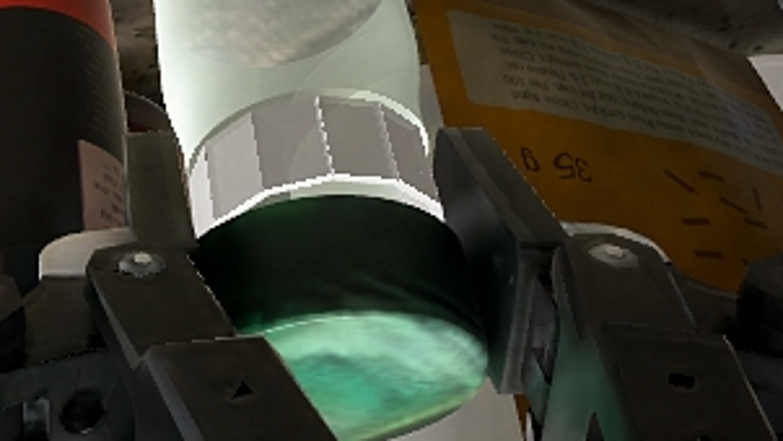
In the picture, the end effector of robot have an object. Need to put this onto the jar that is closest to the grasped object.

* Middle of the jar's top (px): (322, 248)
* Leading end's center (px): (315, 277)
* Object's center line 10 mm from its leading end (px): (325, 341)
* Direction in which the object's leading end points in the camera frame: [-0.03, -0.78, 0.62]
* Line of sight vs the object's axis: 59°
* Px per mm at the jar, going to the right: 7.0
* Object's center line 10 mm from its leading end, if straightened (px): (327, 341)
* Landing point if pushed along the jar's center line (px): (307, 241)
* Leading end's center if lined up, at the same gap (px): (329, 285)
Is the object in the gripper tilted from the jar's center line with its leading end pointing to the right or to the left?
Right
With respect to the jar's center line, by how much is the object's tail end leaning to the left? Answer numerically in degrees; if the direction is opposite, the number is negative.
+2
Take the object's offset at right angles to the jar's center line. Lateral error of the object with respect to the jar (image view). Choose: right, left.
Left
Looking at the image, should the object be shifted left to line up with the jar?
No
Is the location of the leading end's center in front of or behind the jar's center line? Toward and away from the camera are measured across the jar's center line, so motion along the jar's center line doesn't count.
In front
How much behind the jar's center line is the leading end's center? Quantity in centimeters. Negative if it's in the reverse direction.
-0.27
